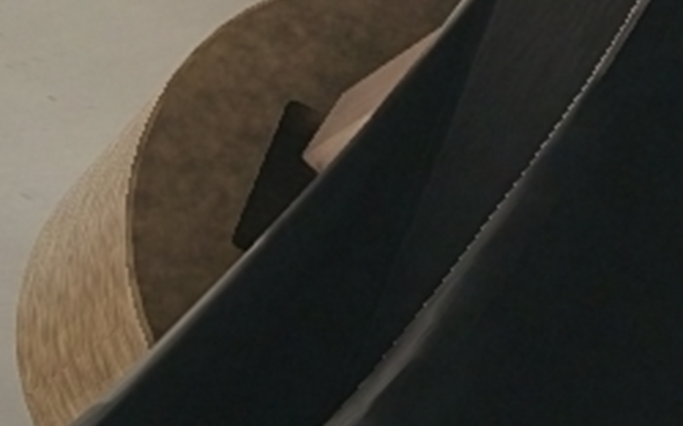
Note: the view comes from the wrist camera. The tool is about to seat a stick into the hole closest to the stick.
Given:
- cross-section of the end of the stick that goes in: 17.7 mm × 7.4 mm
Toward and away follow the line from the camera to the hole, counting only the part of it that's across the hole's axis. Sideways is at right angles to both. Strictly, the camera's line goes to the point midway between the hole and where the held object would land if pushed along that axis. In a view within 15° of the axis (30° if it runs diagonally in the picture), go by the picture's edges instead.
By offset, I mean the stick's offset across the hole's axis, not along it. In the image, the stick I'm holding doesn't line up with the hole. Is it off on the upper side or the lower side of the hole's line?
upper
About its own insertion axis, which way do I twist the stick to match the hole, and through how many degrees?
Counterclockwise, through 13 degrees.
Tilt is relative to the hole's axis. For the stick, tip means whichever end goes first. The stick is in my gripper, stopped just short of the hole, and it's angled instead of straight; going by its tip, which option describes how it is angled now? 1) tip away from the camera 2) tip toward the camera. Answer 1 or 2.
2
